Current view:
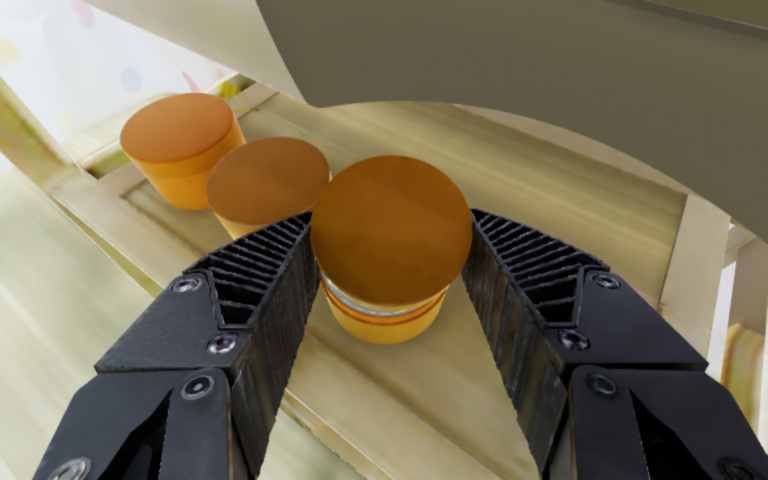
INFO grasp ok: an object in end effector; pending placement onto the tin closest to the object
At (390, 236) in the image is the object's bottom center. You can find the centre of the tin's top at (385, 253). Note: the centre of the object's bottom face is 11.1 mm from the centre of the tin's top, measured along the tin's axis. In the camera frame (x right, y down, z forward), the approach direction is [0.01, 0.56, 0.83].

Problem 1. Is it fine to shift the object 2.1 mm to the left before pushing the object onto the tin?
Not yet. Swing the object's back end 15 deg further from the camera, pivoting on its bottom. Then make that move, and slide it straight on.
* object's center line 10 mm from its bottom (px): (390, 225)
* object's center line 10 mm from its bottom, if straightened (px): (391, 218)
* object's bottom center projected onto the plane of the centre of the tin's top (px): (390, 253)
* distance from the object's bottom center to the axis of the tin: 2.1 mm
